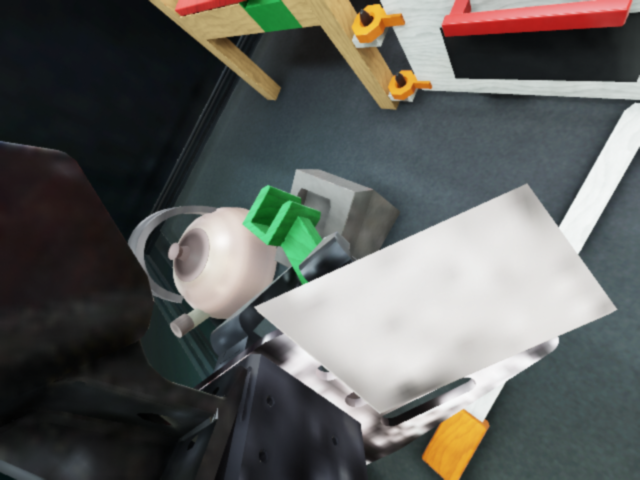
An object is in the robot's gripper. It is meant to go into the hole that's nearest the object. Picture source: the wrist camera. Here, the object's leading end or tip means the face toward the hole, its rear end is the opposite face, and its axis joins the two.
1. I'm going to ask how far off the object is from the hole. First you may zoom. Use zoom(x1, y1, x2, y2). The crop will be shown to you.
zoom(240, 140, 370, 270)
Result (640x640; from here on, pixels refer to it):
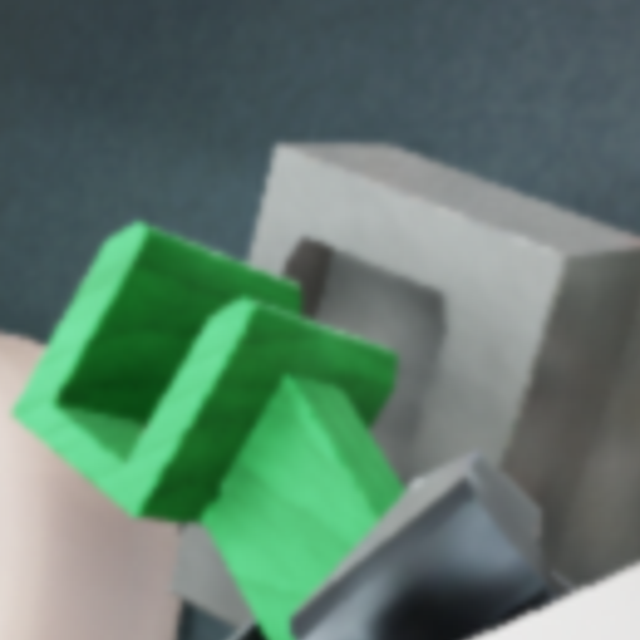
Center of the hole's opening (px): (343, 372)
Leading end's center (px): (297, 406)
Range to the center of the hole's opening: 23.3 cm
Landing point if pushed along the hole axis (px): (354, 393)
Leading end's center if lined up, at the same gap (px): (285, 384)
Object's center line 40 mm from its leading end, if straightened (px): (110, 452)
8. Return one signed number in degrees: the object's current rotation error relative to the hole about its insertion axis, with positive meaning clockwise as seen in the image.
10
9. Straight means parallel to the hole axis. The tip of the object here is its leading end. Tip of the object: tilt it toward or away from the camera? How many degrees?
Toward, 7°
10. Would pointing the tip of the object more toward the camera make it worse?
No
